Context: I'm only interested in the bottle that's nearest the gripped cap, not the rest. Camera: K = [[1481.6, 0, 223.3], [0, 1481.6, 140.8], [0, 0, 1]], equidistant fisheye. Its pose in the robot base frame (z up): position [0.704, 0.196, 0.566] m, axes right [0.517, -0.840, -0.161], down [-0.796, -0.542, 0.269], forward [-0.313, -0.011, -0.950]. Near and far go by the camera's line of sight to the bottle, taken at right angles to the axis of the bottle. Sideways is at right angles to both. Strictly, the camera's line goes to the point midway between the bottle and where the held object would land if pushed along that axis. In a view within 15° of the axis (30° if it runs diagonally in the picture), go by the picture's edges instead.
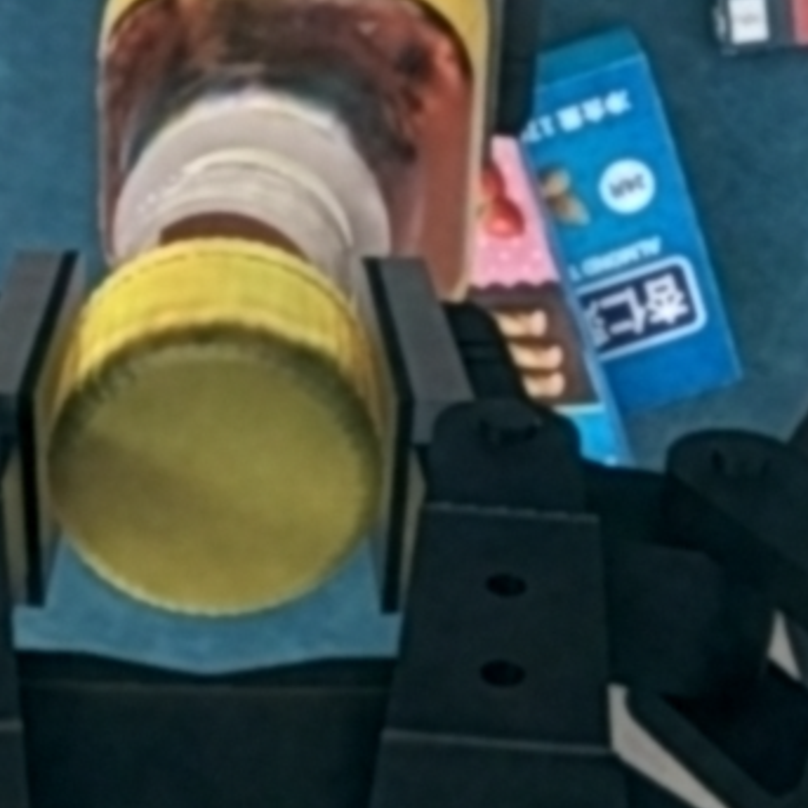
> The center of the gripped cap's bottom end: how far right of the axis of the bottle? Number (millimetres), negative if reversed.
2.2
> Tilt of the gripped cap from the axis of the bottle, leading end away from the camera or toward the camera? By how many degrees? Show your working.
Leading end at [218, 373]
20 mm back along its center line: [215, 481]
If it were straight, that would be at [181, 466]
The difference has a component of 3.5 px away from the camera
At about 9.6 px/mm, that's 3.5 / 9.6 = 0.4 mm
Its rear end leans asin(0.4 / 20) = 1° that way, so its leading end points toward the camera
=> Toward, 1°
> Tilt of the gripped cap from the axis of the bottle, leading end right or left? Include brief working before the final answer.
Leading end at [218, 373]
20 mm back along its center line: [215, 481]
If it were straight, that would be at [181, 466]
The difference has a component of 37.2 px right
At about 11.2 px/mm, that's 37.2 / 11.2 = 3.3 mm
Its rear end leans asin(3.3 / 20) = 9° that way, so its leading end points left
=> Left
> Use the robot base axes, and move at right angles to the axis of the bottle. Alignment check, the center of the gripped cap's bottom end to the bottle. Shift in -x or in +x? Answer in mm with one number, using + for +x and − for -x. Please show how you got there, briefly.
Move right ≈ -2.2 mm, along [0.19, -0.98, 0.00]
Move away from the camera ≈ -1.6 mm, along [-0.98, -0.19, 0.00]
x: -2.2 × 0.19 + -1.6 × -0.98 = 1.2 mm
=> 1.2
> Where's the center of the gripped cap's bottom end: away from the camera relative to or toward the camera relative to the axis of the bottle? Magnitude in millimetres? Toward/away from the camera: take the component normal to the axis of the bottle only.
Away, 1.6 mm
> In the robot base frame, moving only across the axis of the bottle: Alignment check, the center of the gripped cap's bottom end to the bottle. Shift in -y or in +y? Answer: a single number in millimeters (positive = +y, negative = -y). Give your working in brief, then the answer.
Move right ≈ -2.2 mm, along [0.19, -0.98, 0.00]
Move away from the camera ≈ -1.6 mm, along [-0.98, -0.19, 0.00]
y: -2.2 × -0.98 + -1.6 × -0.19 = 2.5 mm
=> 2.5
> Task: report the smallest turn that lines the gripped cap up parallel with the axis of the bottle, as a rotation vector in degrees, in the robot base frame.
[-10, -1, 0]
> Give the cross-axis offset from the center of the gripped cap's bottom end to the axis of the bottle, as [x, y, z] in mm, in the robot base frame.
[1.2, 2.5, 0.0]
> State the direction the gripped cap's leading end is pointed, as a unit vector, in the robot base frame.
[-0.01, 0.17, -0.99]
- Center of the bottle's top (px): [224, 305]
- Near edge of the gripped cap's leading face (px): [273, 243]
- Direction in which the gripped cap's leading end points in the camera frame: [0.01, -0.34, 0.94]
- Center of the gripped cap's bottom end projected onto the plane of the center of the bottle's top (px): [237, 325]
